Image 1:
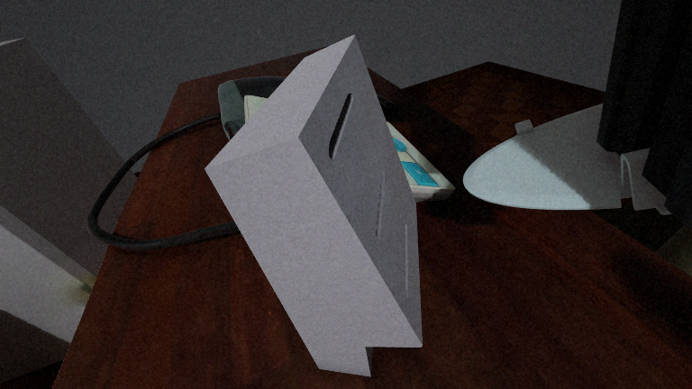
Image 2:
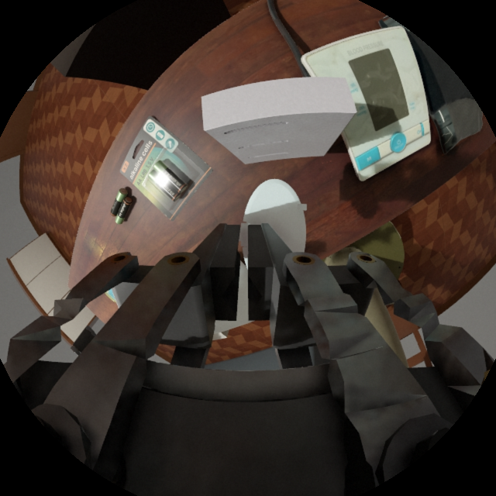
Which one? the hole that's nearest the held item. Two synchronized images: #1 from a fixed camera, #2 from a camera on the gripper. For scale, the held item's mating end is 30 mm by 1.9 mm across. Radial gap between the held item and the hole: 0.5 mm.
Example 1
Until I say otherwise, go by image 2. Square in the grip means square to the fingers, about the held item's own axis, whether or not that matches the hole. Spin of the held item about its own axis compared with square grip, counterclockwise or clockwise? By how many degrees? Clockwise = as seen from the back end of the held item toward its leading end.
7 deg counterclockwise
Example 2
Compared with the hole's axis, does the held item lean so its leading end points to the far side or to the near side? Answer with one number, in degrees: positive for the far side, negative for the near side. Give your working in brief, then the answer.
If it were straight, the held item would be seen about 82° from end-on
It's seen about 74° from end-on
Its back end leans 82 - 74 = 8° to the near side, so its leading end points to the far side
=> 8
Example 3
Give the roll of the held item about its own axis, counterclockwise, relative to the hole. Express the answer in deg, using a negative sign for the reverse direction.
-6
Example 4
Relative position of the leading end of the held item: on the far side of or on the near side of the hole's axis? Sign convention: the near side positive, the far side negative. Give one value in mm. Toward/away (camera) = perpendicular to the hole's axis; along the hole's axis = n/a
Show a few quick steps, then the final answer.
Image 2: leading end at [274, 179], hole at [263, 143]
Image 1: leading end at [463, 181], hole at [380, 201]
Let g be the gap along the axis, d the offset away from image 2's camera, and s the offset to the right in image 2
s ≈ 4.1 mm
In image 2 it looks 22.1 mm out along the axis: 0.95 g + 0.33 d - 0.01 s = 22.1
In image 1 it looks -1.1 mm across the axis (down is positive): 0.8 d - 0.61 s = -1.1
Solving: g = 22.7 mm, d = 1.8 mm
=> -1.8
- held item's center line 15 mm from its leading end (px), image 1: [527, 165]
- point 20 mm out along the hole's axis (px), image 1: [453, 187]
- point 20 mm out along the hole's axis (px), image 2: [267, 174]
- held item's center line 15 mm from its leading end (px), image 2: [274, 203]
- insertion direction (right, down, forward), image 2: [-0.12, -0.97, -0.21]
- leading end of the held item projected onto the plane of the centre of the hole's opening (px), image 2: [269, 144]
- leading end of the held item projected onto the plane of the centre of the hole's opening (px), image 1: [384, 197]
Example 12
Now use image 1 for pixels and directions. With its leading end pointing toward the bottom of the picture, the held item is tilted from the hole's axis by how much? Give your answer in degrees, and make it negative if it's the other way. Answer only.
2
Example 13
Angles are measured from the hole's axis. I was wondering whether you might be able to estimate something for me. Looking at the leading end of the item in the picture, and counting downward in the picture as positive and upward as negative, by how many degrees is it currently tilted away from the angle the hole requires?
+2°
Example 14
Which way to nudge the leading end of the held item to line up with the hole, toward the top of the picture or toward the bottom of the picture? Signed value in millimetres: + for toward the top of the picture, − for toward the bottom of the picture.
-1.0
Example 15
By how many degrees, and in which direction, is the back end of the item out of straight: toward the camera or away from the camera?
10°, toward the camera
